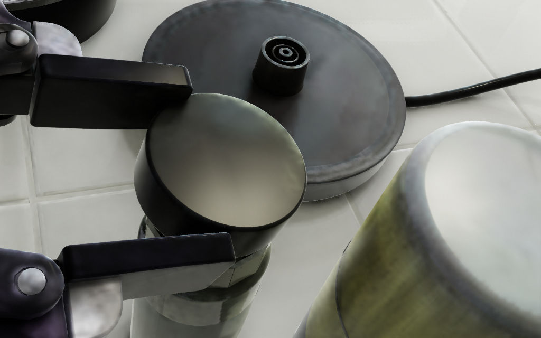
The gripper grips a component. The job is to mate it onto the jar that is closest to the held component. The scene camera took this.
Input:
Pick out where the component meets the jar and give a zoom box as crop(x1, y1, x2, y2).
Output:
crop(70, 40, 360, 330)
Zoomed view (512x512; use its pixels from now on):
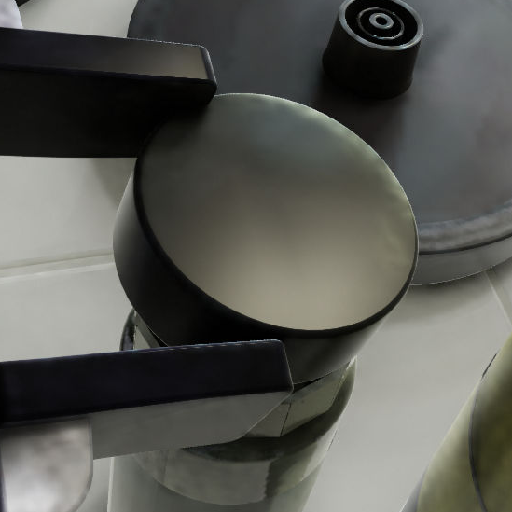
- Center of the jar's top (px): (252, 303)
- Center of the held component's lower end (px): (253, 259)
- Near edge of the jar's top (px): (229, 405)
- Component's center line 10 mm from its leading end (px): (274, 220)
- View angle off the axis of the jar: 35°
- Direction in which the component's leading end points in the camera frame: [-0.39, 0.59, 0.71]
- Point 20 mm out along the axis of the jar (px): (270, 228)
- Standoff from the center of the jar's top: 0.0130 m
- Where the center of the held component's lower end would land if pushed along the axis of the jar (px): (242, 306)

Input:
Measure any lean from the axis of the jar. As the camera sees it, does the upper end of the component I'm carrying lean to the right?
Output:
Yes

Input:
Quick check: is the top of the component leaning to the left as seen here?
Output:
No.

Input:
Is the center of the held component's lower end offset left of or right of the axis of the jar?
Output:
Left

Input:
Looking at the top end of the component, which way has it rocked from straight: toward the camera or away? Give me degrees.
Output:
Away from the camera, 2°

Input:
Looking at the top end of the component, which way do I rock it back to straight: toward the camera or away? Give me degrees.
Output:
Toward the camera, 2°

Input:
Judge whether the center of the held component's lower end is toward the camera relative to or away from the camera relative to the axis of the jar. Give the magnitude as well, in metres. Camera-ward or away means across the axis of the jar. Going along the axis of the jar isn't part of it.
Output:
0.0011 m toward

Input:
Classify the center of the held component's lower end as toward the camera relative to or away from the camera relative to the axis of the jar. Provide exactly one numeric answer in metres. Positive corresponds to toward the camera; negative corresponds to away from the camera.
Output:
0.0011
